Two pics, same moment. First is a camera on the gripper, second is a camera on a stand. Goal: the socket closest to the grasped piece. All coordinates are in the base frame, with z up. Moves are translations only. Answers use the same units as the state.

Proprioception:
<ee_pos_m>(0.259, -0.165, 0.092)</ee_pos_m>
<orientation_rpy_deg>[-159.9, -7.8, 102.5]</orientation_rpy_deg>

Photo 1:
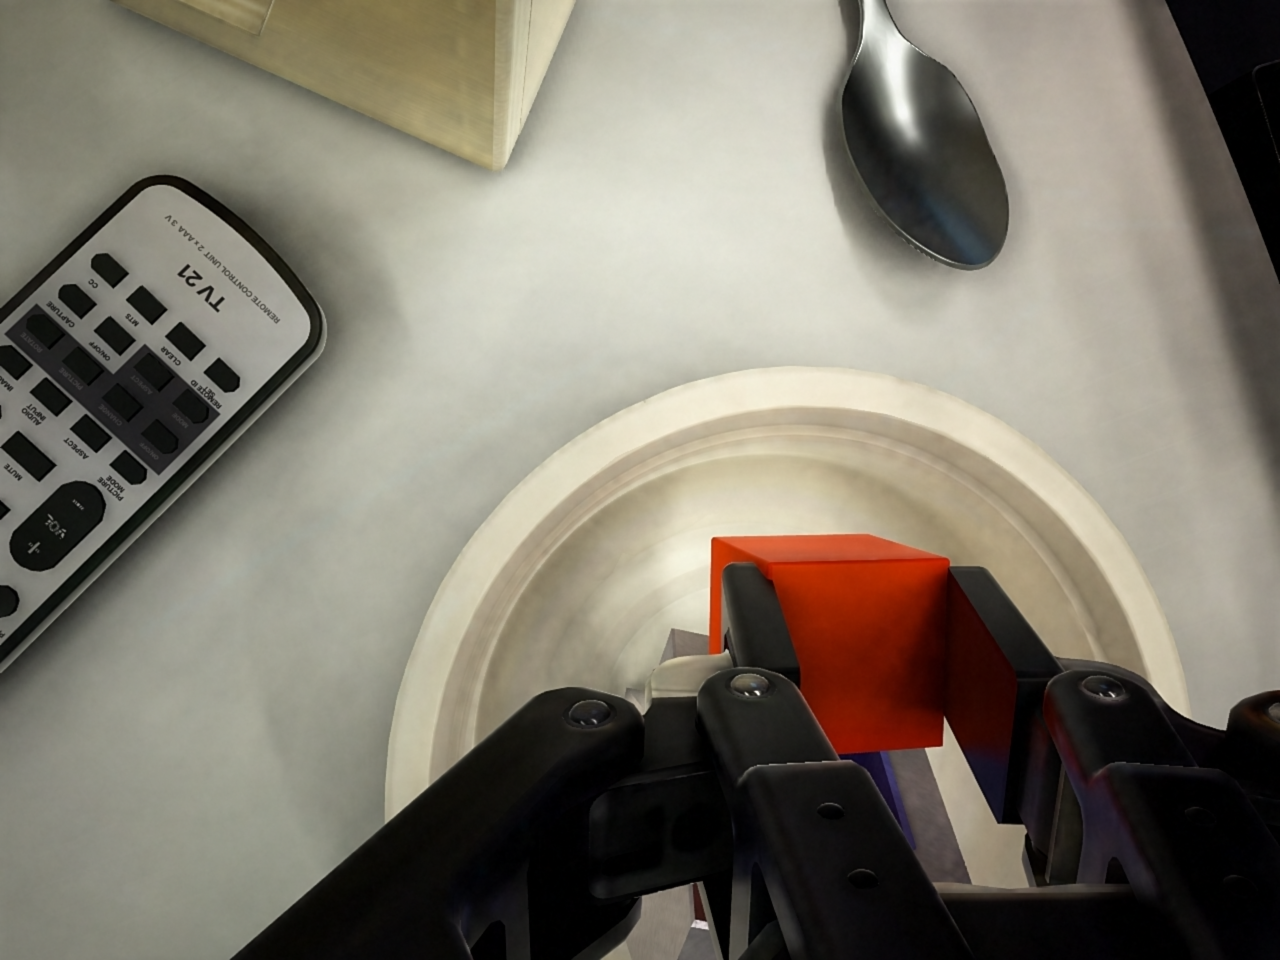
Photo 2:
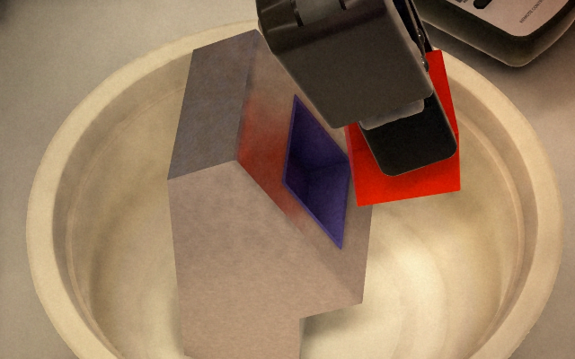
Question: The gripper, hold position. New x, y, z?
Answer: (0.259, -0.165, 0.092)
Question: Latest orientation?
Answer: [-159.9, -7.8, 102.5]
